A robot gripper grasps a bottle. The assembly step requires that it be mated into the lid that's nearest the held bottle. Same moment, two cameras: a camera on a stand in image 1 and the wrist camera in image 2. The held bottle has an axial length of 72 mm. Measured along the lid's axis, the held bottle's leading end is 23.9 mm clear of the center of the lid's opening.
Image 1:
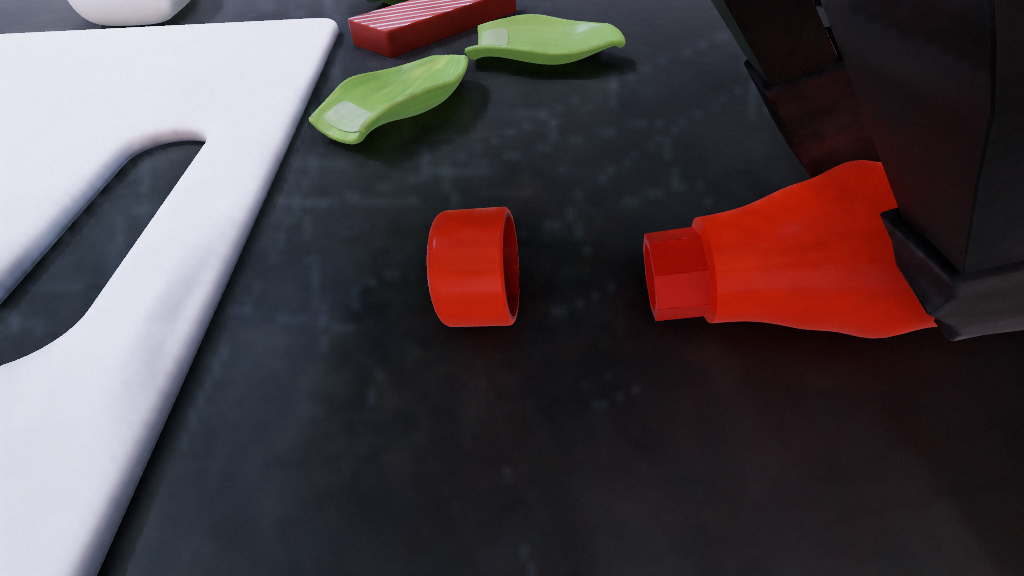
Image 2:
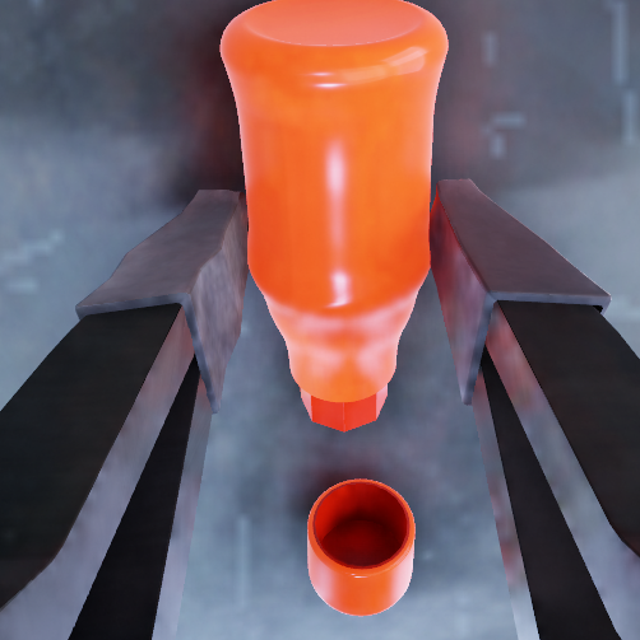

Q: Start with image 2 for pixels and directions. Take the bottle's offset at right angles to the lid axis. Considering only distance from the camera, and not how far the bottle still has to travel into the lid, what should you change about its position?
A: Move it closer to the camera

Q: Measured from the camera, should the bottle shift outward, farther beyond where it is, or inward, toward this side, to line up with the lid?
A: Inward

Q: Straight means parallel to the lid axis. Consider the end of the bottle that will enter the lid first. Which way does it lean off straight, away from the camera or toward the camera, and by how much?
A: Away from the camera, 5.9°

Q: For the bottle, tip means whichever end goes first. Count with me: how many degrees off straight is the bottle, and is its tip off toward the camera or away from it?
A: 5.9 degrees, away from the camera.

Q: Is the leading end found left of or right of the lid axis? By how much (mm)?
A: Left, 3.6 mm

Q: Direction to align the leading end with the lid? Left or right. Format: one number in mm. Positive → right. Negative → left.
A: 3.6

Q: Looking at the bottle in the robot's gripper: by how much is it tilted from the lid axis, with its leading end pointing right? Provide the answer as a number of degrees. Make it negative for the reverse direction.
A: 1.3
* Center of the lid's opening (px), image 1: [511, 266]
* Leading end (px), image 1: [649, 277]
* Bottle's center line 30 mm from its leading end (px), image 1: [834, 253]
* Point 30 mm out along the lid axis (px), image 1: [694, 257]
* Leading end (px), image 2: [344, 395]
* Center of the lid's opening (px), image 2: [361, 522]
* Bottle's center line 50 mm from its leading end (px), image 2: [338, 158]
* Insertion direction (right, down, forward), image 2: [-0.02, 0.92, 0.38]
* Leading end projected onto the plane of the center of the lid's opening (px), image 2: [343, 489]
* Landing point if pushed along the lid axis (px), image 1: [518, 282]
